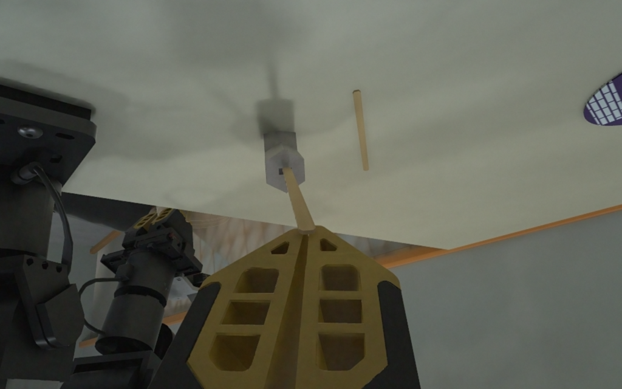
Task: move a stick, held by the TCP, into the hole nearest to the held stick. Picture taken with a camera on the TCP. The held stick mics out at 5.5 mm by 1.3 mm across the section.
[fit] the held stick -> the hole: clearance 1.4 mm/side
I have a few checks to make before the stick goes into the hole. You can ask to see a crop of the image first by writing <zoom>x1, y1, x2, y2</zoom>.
<zoom>230, 110, 330, 210</zoom>
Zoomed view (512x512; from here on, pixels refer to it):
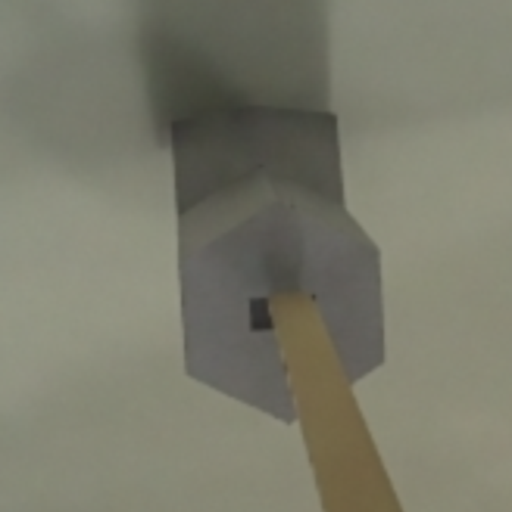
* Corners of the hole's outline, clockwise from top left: x=249, y=298, x=315, y=294, x=316, y=327, x=251, y=331
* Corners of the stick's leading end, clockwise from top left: x=269, y=294, x=307, y=291, x=308, y=302, x=270, y=304
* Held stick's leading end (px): x=289, y=298
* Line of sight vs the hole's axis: 9°
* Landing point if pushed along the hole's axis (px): x=288, y=296
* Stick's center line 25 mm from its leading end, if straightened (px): x=301, y=329
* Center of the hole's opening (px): x=283, y=312
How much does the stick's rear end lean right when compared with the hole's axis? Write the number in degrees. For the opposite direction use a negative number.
0
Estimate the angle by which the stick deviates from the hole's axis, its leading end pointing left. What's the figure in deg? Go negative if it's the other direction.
0
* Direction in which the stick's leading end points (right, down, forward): [-0.11, -0.21, 0.97]
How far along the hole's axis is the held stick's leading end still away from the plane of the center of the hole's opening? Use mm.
Can't tell exactly from nearly end-on: about 0 to 21 mm. A side view would settle it.
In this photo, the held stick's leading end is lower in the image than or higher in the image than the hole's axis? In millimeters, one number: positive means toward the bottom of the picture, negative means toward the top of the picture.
-2.1
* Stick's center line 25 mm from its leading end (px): x=299, y=329
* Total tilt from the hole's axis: 0°
